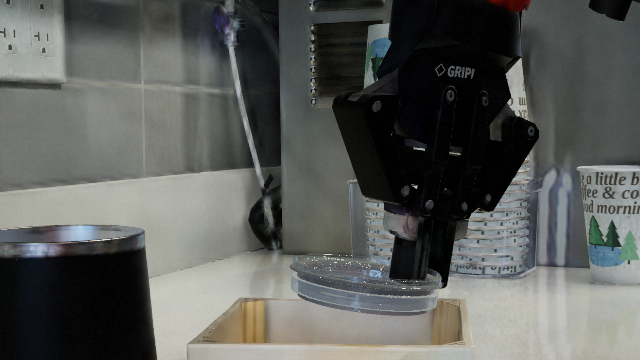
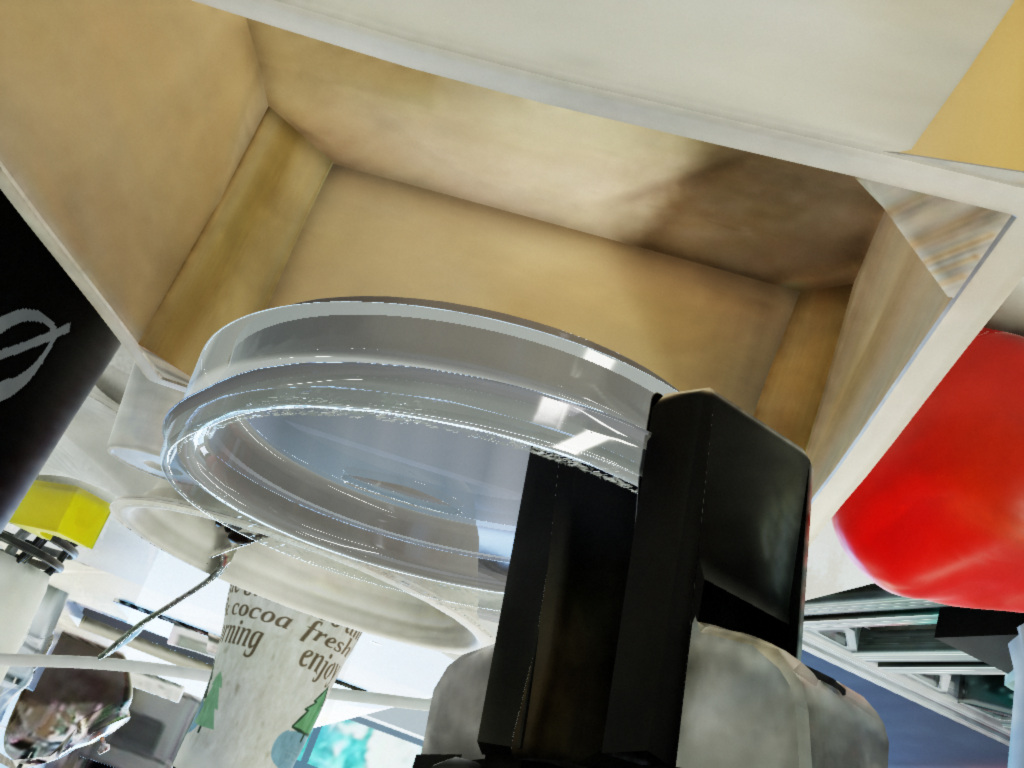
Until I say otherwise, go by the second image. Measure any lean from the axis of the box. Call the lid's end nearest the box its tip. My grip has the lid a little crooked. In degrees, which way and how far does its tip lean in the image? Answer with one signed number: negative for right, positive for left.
7°
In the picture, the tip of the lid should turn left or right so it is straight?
right
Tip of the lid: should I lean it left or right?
Right.
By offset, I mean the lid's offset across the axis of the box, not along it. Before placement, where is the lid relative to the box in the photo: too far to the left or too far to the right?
It's too far to the right.
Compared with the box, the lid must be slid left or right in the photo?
Left
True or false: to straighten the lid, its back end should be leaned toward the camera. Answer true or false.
false
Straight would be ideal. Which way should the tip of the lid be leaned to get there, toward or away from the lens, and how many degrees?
Toward the lens, 2°
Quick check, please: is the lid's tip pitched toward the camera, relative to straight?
No
